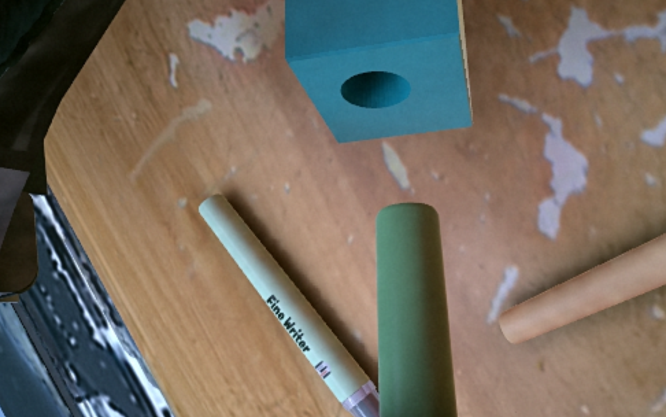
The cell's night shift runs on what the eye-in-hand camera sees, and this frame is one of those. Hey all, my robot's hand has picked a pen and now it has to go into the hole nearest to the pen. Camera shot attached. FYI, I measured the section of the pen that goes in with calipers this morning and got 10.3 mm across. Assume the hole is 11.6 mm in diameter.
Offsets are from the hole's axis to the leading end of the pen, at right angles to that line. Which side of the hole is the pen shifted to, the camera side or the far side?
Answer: The camera side, 5 mm.
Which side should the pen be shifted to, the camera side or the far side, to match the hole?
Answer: The far side, 5 mm.
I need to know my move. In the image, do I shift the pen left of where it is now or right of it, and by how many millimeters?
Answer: Left of it, 4 mm
